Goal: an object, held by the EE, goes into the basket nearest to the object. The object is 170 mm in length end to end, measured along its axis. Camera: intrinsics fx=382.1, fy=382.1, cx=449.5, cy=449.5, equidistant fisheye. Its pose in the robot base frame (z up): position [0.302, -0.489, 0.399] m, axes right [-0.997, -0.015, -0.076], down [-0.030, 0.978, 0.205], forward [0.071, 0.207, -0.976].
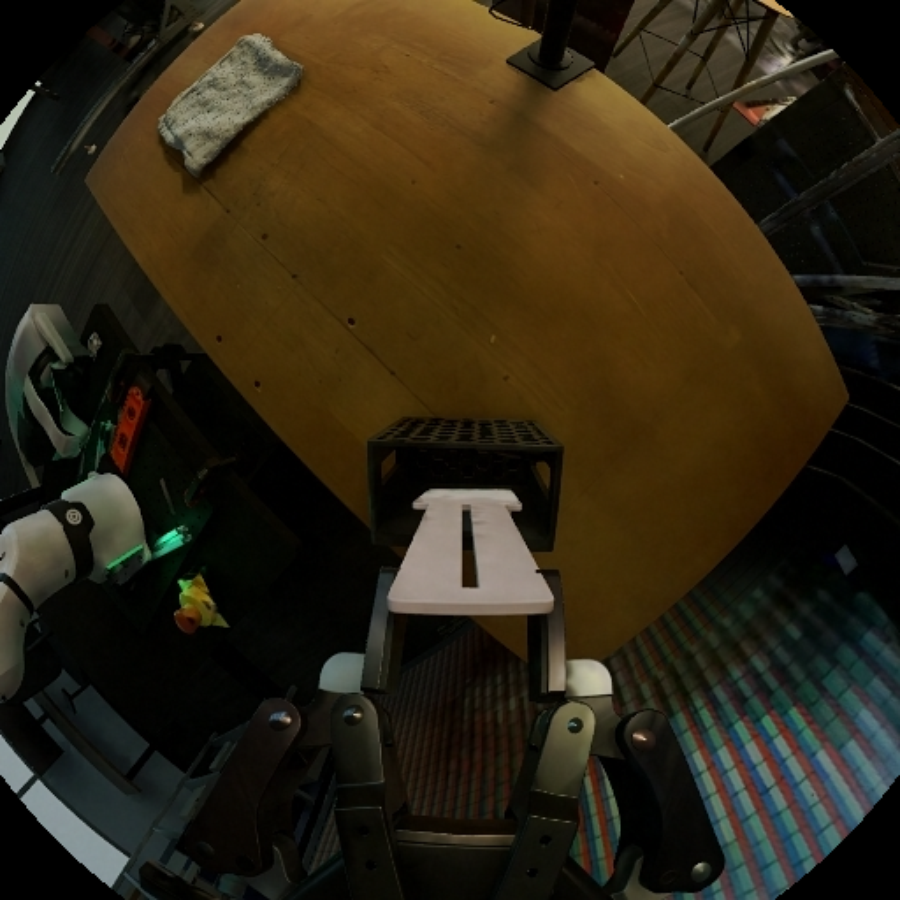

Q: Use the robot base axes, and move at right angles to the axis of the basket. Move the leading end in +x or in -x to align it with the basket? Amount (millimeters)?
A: +x, 5 mm
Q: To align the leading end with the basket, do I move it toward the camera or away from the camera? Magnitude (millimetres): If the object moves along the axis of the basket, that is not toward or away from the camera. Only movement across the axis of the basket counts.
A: Toward, 9 mm
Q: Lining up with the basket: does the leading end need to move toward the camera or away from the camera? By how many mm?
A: Toward, 9 mm
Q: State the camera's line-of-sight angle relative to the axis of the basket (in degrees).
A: 18.7 degrees
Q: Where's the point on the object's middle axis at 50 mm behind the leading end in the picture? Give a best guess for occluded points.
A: (472, 527)
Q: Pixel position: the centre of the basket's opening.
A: (463, 494)
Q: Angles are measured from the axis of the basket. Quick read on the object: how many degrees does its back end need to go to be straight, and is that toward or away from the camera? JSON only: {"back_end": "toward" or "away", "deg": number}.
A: {"back_end": "away", "deg": 9.8}
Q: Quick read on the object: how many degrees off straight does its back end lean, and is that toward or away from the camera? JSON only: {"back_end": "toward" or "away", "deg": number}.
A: {"back_end": "toward", "deg": 9.8}
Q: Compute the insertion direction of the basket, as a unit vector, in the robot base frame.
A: [0.00, 0.00, -1.00]
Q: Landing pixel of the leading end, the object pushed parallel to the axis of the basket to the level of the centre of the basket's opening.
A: (470, 507)
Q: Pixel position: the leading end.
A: (470, 509)
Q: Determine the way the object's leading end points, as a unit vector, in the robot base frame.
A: [0.04, 0.17, -0.98]
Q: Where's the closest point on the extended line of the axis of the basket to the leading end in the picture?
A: (462, 496)
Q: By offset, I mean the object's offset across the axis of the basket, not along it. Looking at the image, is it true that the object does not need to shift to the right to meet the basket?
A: Yes
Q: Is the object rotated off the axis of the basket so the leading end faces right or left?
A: Left
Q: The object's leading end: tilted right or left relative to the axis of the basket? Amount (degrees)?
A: Left, 1.8 degrees
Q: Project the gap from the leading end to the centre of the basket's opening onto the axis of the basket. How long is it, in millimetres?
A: Can't tell exactly from this far: about 0 to 20 mm. A closer look would settle it.
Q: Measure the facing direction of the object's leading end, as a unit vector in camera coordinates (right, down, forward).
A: [0.03, -0.04, 1.00]
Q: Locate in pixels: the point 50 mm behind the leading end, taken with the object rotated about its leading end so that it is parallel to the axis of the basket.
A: (468, 541)
